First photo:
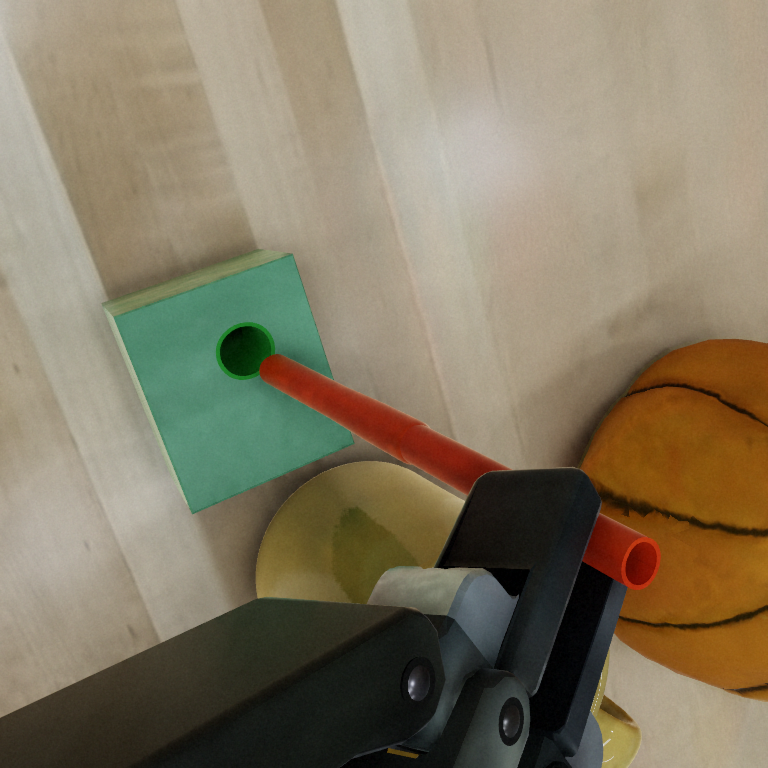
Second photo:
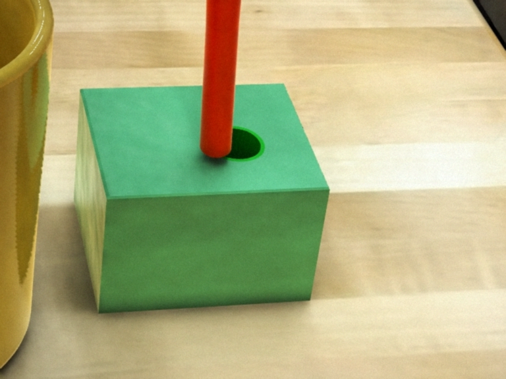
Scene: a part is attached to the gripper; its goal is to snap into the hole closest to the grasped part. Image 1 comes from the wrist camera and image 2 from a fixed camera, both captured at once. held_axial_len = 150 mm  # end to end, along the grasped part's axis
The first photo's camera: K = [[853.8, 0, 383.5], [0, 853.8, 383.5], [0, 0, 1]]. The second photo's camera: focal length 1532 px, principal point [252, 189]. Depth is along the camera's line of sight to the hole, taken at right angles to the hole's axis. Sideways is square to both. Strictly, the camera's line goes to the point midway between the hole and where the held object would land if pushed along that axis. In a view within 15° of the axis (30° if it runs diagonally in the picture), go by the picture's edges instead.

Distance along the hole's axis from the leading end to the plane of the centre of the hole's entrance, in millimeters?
3.4 mm

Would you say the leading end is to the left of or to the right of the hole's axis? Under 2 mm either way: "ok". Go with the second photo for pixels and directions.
left

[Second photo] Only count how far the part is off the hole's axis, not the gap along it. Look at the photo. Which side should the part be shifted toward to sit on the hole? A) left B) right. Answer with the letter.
B

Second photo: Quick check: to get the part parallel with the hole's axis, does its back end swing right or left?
right

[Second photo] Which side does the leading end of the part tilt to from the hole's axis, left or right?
right

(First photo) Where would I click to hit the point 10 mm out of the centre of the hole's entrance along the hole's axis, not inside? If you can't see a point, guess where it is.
[253, 356]

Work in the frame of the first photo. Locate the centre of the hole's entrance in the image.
[245, 351]

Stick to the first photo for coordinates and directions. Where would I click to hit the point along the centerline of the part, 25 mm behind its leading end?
[308, 387]

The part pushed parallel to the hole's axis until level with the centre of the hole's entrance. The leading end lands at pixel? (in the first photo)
[271, 367]

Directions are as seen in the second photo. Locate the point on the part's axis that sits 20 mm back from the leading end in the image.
[218, 92]

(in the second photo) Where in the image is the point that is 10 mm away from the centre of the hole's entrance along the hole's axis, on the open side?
[239, 115]

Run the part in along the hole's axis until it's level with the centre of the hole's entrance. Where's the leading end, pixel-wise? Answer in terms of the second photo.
[214, 156]

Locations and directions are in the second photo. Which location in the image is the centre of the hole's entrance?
[235, 143]

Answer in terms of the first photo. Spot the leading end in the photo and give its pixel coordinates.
[274, 369]

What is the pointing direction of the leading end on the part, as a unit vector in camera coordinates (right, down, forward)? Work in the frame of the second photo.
[-0.06, 0.74, 0.67]

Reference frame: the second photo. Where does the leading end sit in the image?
[215, 146]

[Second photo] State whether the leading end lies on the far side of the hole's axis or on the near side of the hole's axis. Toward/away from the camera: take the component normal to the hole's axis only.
near side

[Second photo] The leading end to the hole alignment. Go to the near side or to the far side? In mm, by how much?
7.7 mm to the far side

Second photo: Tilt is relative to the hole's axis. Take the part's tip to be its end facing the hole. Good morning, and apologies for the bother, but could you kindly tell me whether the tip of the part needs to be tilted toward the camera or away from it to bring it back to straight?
Toward

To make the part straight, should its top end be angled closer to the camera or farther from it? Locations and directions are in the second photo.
It should be angled farther from the camera.
